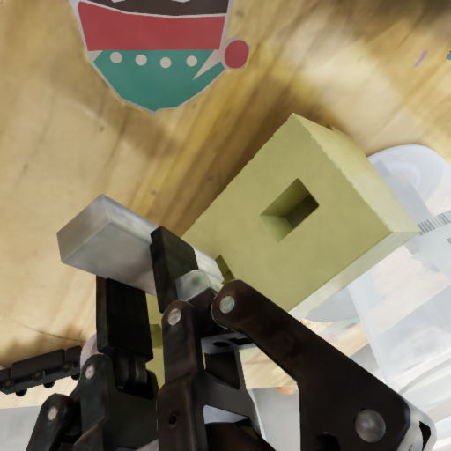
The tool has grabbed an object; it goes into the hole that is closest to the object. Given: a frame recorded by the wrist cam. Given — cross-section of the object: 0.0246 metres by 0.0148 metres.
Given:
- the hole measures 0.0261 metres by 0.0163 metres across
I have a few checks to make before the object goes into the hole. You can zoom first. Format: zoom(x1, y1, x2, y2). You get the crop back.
zoom(20, 160, 280, 420)
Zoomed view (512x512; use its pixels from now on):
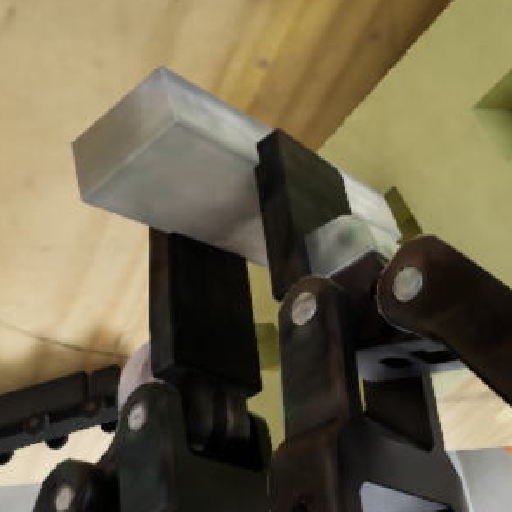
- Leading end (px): (355, 241)
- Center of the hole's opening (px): (379, 239)
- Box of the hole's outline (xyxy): [336, 184, 426, 293]
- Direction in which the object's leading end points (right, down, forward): [0.51, 0.37, 0.77]
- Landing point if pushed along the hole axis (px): (373, 238)
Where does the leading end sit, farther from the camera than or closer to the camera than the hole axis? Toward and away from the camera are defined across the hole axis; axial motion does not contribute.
Farther
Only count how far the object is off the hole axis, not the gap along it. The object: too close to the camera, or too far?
Too far
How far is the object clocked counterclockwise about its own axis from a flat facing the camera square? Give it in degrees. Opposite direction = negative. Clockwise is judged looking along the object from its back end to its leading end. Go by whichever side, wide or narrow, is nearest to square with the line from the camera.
-35
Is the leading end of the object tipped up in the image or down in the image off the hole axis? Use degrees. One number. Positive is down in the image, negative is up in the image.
20
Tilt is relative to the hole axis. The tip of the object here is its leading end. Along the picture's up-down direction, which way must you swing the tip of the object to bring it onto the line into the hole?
Upward
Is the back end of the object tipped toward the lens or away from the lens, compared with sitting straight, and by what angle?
Toward the lens, 10°
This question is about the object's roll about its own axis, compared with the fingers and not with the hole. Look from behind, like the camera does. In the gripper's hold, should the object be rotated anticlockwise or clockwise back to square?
It should be rotated clockwise by 4 degrees.
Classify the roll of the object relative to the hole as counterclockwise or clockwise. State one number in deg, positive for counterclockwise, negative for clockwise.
2
